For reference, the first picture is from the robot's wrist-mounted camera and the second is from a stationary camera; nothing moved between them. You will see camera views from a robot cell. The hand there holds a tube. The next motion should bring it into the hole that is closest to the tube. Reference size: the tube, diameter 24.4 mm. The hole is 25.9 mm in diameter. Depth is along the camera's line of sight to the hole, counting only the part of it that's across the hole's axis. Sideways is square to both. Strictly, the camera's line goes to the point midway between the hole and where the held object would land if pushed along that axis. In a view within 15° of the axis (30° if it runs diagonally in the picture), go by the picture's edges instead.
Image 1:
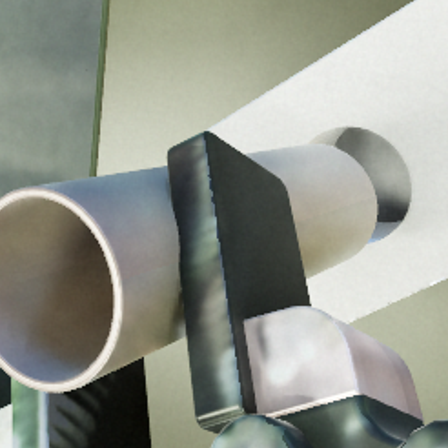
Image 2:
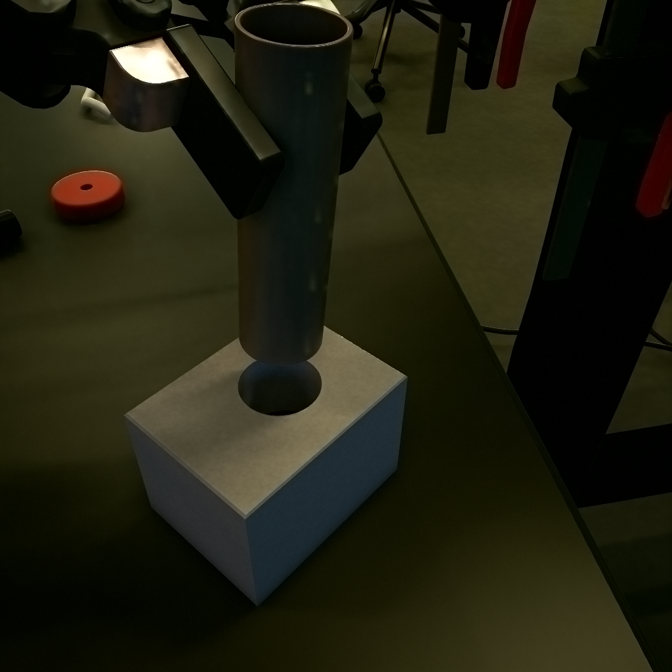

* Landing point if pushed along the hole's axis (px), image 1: [344, 190]
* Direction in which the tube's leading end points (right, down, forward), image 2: [-0.09, 0.72, 0.69]
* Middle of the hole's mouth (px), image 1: [350, 185]
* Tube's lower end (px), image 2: [280, 336]

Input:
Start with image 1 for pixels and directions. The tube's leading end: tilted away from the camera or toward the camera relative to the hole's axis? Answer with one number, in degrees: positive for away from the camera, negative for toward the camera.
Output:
-2
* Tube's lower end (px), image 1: [317, 203]
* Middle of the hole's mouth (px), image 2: [280, 383]

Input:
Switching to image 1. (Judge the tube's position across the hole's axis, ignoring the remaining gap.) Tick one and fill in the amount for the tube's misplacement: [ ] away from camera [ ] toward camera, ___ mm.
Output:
Away from camera, 1.8 mm

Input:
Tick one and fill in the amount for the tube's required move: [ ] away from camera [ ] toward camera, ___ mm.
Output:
Toward camera, 1.8 mm
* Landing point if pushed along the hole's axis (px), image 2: [283, 380]
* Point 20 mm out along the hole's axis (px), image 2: [276, 336]
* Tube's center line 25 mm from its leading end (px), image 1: [265, 220]

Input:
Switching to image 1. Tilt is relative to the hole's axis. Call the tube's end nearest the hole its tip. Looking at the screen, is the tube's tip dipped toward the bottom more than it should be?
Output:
Yes

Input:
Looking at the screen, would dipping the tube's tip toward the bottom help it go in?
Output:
No
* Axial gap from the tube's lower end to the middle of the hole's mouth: 1.85 cm
